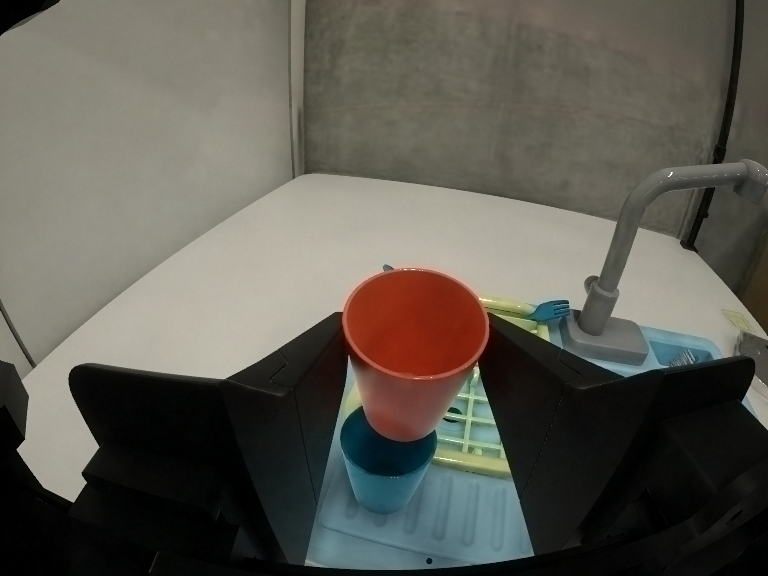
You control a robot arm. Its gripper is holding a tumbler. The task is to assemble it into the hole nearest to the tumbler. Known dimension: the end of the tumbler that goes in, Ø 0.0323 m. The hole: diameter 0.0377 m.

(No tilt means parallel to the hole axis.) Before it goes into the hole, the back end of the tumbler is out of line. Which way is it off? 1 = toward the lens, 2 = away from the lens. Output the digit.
1
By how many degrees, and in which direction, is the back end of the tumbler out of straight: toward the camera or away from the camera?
11.1°, toward the camera
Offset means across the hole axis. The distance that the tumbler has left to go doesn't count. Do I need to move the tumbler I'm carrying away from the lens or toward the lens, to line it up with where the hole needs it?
I need to move it toward the lens.
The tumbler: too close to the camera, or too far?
Too far
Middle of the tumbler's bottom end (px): (403, 406)
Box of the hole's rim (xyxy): [343, 401, 434, 476]
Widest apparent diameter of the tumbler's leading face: 79 px
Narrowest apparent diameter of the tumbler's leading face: 69 px
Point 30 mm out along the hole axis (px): (393, 390)
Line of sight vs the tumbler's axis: 27.8°
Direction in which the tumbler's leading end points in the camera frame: [-0.03, 0.72, 0.69]
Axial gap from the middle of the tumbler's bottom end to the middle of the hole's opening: 17.6 mm
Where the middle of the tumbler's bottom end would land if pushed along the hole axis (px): (400, 431)
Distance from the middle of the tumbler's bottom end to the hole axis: 5.5 mm
